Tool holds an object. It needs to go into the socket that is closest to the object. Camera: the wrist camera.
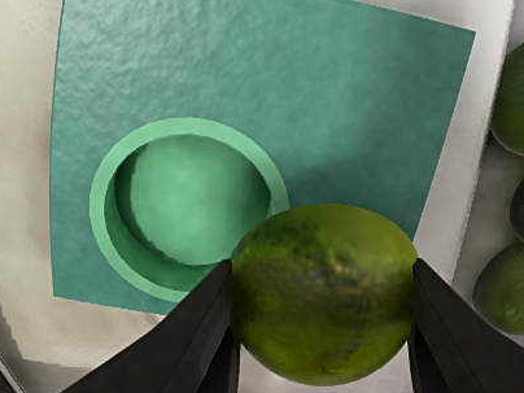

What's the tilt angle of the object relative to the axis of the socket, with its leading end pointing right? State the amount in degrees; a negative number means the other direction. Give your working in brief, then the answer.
Leading end at (323, 286)
20 mm back along its center line: (328, 353)
If it were straight, that would be at (341, 345)
The difference has a component of 12.7 px left
At about 5.05 px/mm, that's 12.7 / 5.05 = 2.5 mm
Its rear end leans asin(2.5 / 20) = 7° that way, so its leading end points right
So: 7

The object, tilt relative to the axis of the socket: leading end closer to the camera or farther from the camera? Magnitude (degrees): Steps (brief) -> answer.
Leading end at (323, 286)
20 mm back along its center line: (328, 353)
If it were straight, that would be at (341, 345)
The difference has a component of 7.1 px farther from the camera
At about 3.55 px/mm, that's 7.1 / 3.55 = 2.0 mm
Its rear end leans asin(2.0 / 20) = 6° that way, so its leading end points closer to the camera
So: 6° closer

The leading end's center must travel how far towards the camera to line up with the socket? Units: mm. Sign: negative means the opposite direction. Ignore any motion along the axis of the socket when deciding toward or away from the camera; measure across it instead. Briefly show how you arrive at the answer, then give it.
Leading end at (323, 286), socket at (188, 219)
Gap along the axis ≈ 24.7 mm
Pushed straight in, it lands at (307, 232)
Its miss has a component of 19.4 px farther from the camera
Scale that way ≈ 3.29 px/mm
Offset = 19.4 / 3.29 = 5.9 mm
So: 5.9
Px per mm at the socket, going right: 3.8
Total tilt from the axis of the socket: 9°
